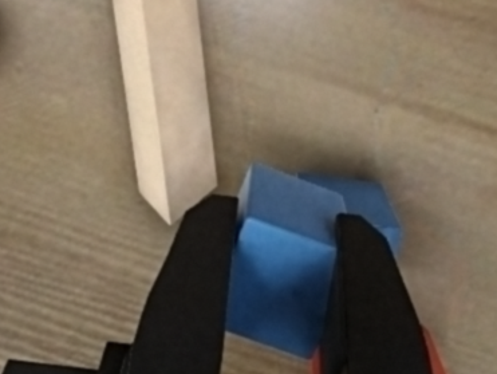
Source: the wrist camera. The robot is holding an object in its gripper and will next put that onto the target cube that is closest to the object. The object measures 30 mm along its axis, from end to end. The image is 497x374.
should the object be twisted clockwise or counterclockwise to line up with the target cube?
counterclockwise
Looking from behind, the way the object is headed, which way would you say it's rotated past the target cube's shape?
Clockwise.
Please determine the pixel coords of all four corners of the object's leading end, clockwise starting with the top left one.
(252, 160), (343, 194), (304, 280), (215, 248)
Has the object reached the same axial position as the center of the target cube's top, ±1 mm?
yes
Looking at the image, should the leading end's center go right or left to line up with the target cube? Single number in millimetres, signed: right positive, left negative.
16.3
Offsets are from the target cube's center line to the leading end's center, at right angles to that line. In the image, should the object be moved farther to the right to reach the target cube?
Yes
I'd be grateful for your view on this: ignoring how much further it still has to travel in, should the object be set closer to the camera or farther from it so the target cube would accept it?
farther
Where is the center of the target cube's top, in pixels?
(343, 270)
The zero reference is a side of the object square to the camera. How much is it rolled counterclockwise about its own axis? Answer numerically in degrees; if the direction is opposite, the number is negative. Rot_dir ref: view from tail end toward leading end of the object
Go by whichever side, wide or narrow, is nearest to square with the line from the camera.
-23
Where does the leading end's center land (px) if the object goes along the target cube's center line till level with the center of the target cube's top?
(278, 220)
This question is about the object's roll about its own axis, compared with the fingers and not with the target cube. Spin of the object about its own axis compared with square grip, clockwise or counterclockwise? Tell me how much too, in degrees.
clockwise, 14°
